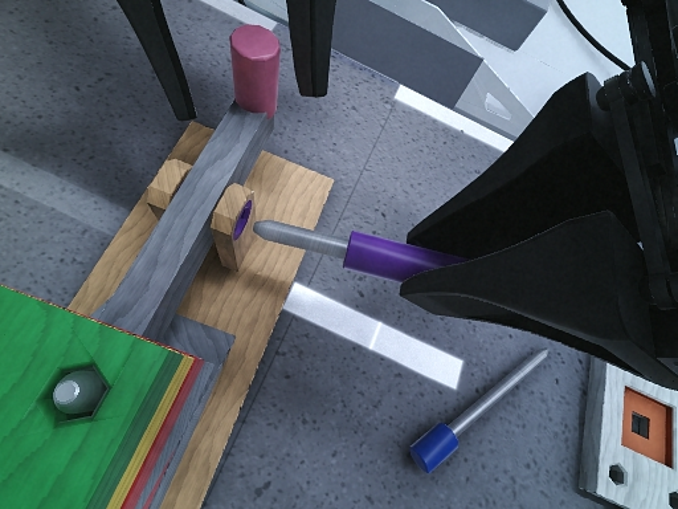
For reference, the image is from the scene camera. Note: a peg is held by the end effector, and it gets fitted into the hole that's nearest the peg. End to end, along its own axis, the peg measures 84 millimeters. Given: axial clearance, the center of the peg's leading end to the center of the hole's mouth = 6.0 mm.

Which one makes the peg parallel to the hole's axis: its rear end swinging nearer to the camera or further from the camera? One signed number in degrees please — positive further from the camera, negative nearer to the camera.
+4

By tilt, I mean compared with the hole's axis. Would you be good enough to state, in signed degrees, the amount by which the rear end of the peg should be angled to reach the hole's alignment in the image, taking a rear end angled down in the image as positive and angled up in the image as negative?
+8°

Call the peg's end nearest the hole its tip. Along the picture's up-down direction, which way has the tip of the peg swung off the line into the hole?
Downward

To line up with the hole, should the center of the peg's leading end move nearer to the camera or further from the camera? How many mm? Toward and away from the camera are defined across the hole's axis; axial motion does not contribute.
Can't tell exactly from this view: probably between 1.0 mm further and 12.0 mm further. A closer look or another angle would help.
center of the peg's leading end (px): (254, 226)
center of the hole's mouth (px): (242, 220)
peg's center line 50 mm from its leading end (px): (382, 258)
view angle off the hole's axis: 78°
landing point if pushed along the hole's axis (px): (239, 220)
